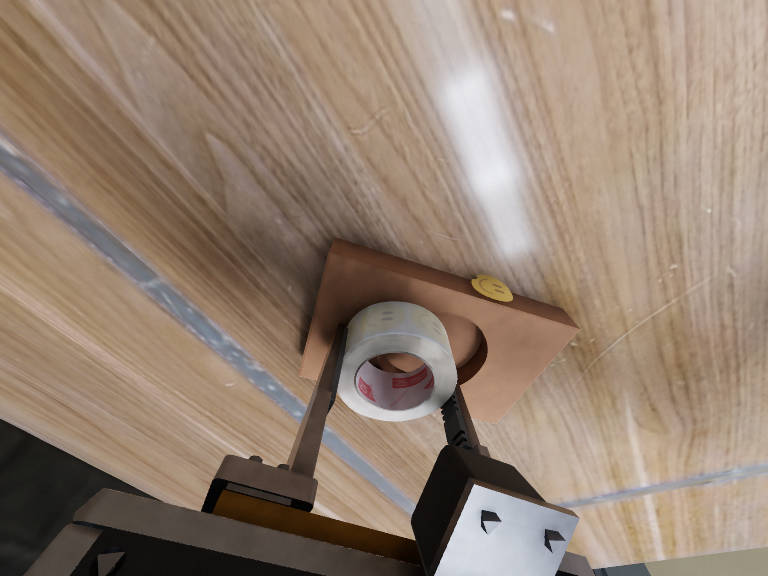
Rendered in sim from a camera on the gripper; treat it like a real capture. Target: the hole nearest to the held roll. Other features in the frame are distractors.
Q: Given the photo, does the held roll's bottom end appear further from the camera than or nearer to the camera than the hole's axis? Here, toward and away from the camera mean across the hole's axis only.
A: Nearer

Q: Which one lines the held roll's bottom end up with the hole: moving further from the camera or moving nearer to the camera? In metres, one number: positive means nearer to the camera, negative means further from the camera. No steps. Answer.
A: -0.013

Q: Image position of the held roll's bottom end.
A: (394, 345)

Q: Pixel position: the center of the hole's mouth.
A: (431, 355)

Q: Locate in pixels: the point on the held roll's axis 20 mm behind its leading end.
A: (394, 368)

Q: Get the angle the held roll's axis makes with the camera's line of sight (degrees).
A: 41.3

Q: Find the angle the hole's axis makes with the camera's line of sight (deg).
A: 44.7

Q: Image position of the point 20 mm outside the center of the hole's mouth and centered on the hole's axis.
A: (435, 379)

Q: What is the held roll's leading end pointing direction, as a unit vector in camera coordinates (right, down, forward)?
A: [0.04, -0.50, 0.86]

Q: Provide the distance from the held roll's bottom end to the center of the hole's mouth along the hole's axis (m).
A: 0.002

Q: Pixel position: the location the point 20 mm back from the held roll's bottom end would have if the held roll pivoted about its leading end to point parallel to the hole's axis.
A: (394, 369)

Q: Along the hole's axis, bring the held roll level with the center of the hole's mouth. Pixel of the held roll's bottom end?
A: (394, 342)

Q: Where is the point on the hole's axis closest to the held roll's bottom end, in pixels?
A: (431, 357)

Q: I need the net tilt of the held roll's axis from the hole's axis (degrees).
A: 1.2
